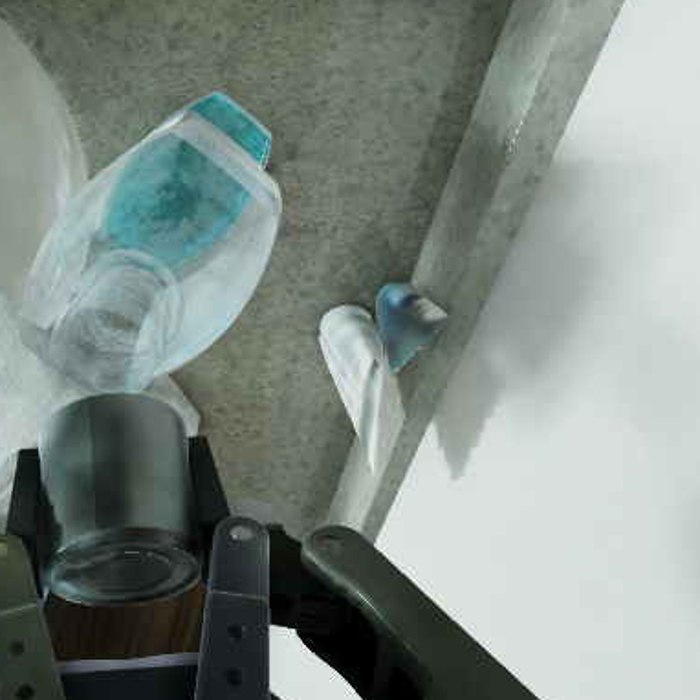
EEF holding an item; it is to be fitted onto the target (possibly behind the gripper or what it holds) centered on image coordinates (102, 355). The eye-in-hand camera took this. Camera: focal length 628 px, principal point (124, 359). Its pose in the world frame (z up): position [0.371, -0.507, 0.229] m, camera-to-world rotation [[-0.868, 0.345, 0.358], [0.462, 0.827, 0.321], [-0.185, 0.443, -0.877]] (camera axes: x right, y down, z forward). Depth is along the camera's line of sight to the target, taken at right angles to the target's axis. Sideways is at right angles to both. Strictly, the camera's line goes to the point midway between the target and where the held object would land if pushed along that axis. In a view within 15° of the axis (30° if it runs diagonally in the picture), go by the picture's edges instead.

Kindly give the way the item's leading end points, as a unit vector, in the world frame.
[0.06, -0.43, -0.90]

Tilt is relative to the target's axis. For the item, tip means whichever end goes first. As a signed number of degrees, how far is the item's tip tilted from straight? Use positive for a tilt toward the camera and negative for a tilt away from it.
+15°

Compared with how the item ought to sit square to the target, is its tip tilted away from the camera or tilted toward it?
Toward it

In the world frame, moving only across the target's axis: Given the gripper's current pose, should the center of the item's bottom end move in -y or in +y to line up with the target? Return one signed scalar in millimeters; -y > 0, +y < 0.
16.7

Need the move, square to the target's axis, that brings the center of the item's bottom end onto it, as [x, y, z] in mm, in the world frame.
[0.3, -16.7, 0.0]

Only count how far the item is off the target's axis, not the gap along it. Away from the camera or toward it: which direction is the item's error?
Away from the camera.

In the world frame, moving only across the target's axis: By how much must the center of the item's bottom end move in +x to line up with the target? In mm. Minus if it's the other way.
0.3

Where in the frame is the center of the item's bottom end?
(112, 437)

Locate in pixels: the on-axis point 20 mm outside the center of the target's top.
(87, 385)

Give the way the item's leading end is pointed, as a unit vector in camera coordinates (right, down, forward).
[-0.08, -0.74, 0.67]

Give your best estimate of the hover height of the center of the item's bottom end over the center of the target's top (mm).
23.2

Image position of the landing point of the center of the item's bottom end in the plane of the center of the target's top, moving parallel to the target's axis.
(127, 397)

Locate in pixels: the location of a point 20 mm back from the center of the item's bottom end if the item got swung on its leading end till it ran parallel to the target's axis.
(97, 479)
